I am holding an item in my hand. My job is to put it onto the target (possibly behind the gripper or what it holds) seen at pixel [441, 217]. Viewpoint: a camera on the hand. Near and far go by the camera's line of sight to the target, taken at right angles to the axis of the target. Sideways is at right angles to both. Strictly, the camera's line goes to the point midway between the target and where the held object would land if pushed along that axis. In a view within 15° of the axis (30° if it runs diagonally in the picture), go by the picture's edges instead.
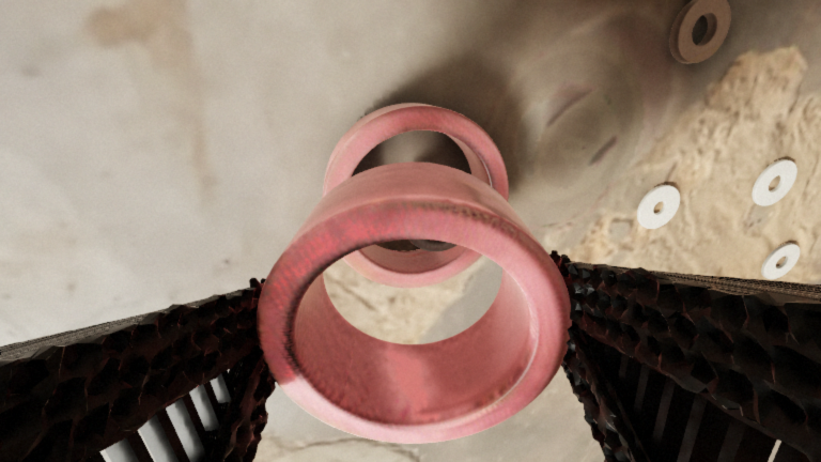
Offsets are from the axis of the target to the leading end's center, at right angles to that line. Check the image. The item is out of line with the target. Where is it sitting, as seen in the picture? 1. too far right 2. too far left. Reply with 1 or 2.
2

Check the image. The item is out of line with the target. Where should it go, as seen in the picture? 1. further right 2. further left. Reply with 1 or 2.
1

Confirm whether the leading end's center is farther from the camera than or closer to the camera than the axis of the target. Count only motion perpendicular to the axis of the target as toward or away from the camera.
Farther

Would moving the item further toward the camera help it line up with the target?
Yes

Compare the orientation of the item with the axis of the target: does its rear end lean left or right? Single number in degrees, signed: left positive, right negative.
+10.6

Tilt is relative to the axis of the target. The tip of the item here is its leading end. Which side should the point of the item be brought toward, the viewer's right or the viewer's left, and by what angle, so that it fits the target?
The viewer's left, 10.6°

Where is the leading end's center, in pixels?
(412, 275)

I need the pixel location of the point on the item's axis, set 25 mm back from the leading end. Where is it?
(414, 334)

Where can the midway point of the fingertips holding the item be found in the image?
(412, 293)

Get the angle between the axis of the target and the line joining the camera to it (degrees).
27.2°

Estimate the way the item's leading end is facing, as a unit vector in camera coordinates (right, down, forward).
[-0.01, -0.43, 0.90]

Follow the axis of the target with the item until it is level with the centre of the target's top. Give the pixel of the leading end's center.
(400, 245)

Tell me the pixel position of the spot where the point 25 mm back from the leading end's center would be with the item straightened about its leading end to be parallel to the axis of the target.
(434, 331)
